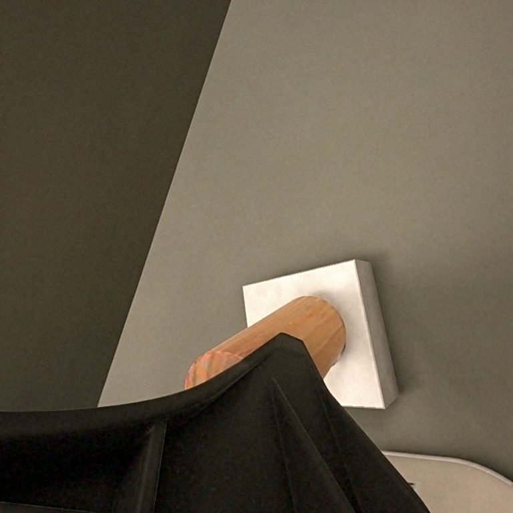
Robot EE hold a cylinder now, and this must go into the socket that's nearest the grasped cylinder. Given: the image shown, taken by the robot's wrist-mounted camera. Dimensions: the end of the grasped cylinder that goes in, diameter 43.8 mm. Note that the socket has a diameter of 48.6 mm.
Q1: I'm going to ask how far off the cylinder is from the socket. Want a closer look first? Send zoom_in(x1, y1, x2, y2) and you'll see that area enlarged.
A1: zoom_in(250, 240, 410, 400)
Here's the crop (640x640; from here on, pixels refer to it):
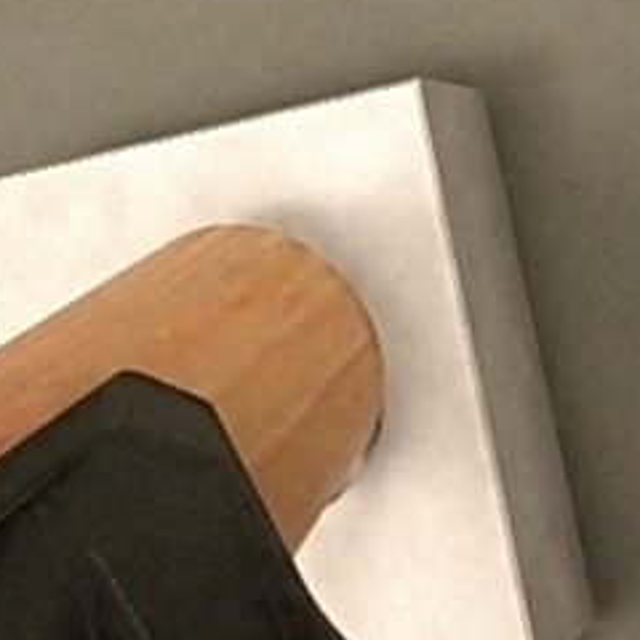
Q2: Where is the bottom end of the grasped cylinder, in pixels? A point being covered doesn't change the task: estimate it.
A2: (245, 358)
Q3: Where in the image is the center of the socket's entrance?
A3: (244, 372)
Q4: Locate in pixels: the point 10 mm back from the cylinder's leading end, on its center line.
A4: (224, 379)
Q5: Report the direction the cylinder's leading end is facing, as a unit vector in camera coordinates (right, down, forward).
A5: [0.48, -0.11, 0.87]
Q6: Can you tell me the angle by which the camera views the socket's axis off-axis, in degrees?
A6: 30
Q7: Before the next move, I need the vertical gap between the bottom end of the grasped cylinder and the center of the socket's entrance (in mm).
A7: 9.4
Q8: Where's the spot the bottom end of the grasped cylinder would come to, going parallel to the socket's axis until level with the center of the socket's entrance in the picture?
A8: (273, 352)
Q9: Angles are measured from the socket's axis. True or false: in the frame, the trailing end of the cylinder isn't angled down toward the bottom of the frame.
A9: False
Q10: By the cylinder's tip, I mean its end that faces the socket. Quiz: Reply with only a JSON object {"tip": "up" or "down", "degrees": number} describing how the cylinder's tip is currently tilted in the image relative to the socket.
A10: {"tip": "up", "degrees": 14}
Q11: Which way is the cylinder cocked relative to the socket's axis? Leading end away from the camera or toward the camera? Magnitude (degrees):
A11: 6 degrees away
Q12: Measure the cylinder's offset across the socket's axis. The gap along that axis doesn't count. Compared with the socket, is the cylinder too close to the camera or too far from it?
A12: Too close
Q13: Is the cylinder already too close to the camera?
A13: Yes
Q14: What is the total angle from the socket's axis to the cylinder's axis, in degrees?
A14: 15
